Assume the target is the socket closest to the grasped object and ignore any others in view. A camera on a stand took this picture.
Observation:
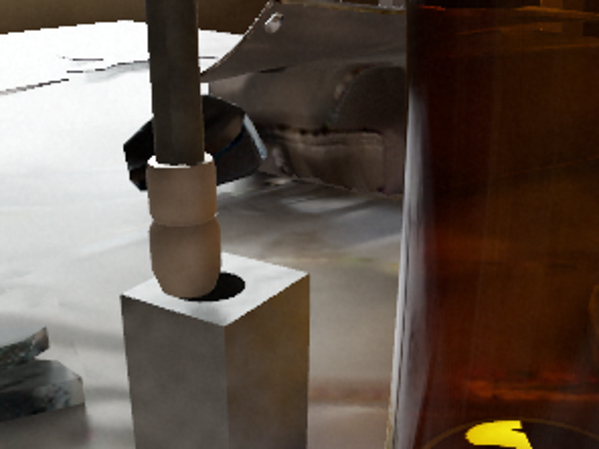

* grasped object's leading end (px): (188, 292)
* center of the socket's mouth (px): (207, 285)
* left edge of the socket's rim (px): (168, 287)
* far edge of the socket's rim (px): (205, 270)
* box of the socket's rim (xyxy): [168, 270, 245, 302]
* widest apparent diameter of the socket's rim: 77 px
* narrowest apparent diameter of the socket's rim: 31 px
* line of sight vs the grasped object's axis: 66.2 degrees
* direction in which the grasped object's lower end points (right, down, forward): [0.06, 0.93, 0.35]
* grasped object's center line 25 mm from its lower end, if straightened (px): (180, 163)
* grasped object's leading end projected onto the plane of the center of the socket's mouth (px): (188, 300)
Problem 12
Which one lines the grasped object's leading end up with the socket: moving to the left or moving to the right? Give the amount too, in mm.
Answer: 3.7 mm right
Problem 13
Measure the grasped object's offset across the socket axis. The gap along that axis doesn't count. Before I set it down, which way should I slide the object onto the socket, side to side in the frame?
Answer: Right
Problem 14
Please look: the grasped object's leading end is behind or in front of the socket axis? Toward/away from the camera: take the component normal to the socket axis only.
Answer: in front
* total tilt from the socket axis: 0.5 degrees
